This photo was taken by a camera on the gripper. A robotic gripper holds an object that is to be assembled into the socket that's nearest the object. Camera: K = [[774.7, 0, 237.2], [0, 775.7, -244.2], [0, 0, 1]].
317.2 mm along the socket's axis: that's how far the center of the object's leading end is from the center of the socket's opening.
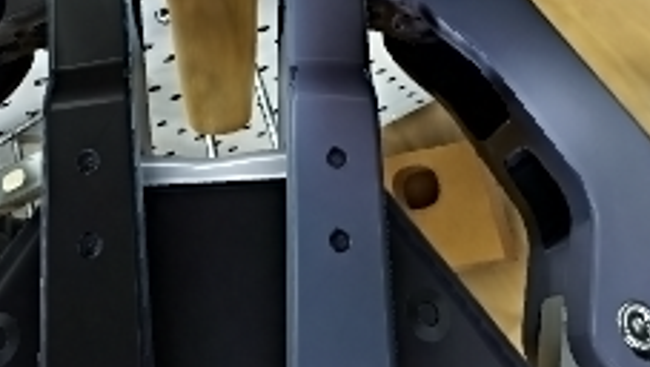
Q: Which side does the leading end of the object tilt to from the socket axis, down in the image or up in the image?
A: down
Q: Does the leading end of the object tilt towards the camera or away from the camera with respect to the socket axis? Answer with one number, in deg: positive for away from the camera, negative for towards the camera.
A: 23
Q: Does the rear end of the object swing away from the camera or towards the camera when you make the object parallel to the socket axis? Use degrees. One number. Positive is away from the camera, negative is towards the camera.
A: 23
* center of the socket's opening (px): x=415, y=187
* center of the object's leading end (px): x=219, y=108
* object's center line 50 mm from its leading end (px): x=217, y=71
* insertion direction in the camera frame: [0.43, 0.52, 0.74]
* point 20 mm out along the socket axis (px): x=408, y=184
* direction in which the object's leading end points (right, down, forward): [0.00, 0.63, 0.78]
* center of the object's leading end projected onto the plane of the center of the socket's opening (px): x=416, y=187
